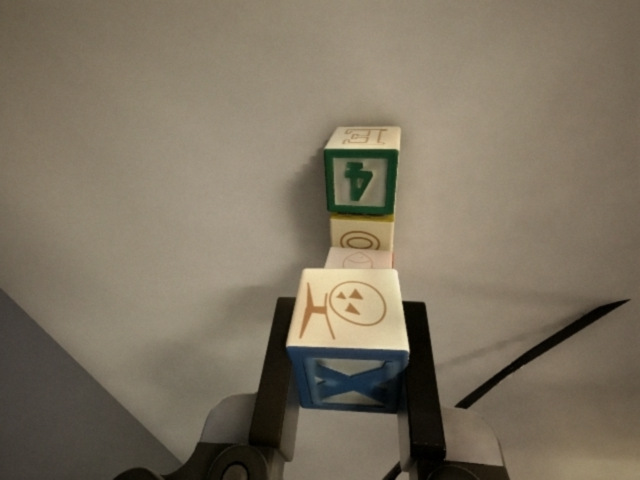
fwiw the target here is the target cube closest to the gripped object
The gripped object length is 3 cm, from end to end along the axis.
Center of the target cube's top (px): (360, 234)
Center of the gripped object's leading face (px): (350, 300)
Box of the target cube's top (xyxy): [328, 218, 394, 249]
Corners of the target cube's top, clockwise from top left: (328, 218), (394, 221), (392, 249), (330, 245)
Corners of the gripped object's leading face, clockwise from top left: (302, 266), (397, 266), (393, 329), (311, 327)
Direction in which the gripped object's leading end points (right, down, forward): [0.11, -0.57, 0.81]
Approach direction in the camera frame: [0.21, -0.58, 0.79]
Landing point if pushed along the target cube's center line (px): (364, 225)
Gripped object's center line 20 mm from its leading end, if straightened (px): (341, 350)
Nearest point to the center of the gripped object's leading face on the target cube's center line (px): (345, 308)
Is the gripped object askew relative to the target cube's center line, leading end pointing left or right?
Left
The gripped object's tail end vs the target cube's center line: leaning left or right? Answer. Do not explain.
Right
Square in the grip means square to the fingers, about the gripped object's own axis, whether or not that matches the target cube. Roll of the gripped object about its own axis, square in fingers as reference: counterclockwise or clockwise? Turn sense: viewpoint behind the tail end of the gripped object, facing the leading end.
Counterclockwise
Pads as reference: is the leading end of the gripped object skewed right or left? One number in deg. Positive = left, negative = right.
0
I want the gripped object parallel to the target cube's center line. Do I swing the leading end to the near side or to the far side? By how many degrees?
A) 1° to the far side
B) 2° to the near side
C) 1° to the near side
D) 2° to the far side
B
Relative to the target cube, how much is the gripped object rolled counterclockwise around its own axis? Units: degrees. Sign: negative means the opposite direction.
1
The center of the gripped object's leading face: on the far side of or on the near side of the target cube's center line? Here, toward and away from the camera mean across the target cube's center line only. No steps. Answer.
Near side
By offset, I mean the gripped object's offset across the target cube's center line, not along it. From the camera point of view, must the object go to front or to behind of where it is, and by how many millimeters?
To behind, 4.8 mm
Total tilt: 6°
